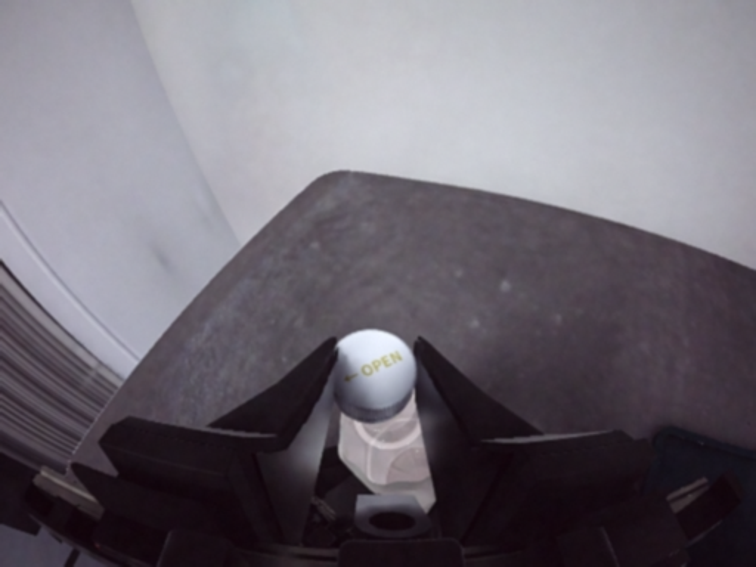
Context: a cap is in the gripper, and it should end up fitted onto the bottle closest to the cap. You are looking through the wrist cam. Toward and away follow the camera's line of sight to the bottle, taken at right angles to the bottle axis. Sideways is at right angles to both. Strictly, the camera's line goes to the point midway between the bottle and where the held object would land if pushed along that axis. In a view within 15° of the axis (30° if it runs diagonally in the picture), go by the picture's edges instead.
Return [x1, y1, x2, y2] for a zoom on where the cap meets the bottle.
[300, 300, 460, 460]
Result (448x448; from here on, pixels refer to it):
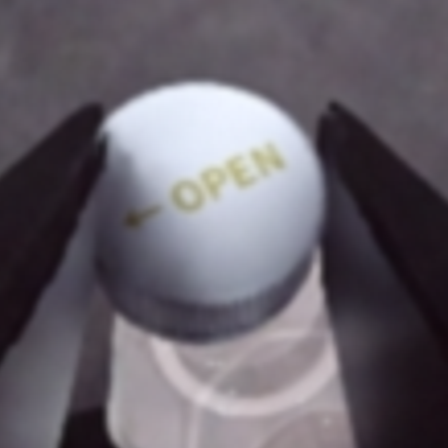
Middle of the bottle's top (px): (236, 284)
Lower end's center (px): (198, 236)
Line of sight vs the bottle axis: 24 degrees
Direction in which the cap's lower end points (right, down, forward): [-0.05, 0.64, 0.77]
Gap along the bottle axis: 11 mm
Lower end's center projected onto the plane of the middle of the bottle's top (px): (214, 269)
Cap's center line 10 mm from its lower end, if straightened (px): (181, 202)

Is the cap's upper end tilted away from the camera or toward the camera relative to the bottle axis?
Toward

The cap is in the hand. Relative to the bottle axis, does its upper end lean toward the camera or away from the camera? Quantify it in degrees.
7 degrees toward

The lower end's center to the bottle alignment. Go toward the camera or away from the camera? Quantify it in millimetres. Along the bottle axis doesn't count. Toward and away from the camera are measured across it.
3 mm toward

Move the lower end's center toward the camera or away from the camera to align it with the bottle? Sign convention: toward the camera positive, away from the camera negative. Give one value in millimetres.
3

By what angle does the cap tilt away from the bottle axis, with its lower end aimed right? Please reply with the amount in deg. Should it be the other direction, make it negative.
-11

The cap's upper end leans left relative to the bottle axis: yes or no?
No

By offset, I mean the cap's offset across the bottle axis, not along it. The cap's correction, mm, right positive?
2 mm

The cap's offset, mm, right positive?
-2 mm
